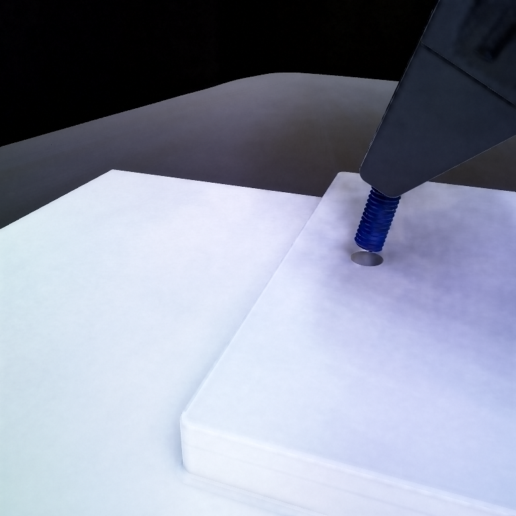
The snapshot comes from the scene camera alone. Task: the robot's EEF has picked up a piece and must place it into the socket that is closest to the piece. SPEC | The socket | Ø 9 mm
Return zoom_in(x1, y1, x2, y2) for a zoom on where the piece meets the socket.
zoom_in(290, 150, 430, 290)
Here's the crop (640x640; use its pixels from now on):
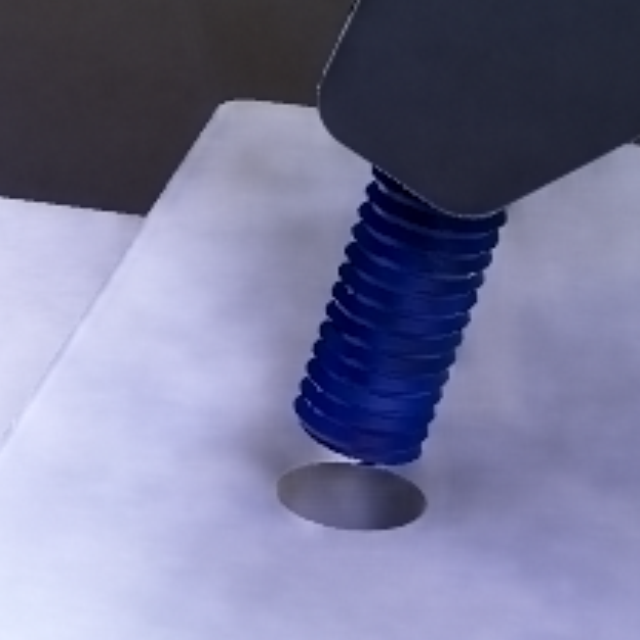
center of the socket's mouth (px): (350, 494)
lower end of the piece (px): (356, 431)
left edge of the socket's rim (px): (277, 485)
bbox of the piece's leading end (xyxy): [290, 397, 422, 466]
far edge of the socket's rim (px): (354, 462)
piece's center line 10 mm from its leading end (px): (407, 284)
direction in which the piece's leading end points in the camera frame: [-0.19, 0.84, 0.50]
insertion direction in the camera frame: [-0.01, 0.88, 0.47]
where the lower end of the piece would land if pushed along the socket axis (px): (345, 514)
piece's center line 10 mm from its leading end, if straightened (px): (375, 277)

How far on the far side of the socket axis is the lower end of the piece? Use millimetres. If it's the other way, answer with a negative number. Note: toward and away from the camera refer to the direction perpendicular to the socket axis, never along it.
-2.9

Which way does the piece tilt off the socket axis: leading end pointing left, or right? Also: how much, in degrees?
left, 11°

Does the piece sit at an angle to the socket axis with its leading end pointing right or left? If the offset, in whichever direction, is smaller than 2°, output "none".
left
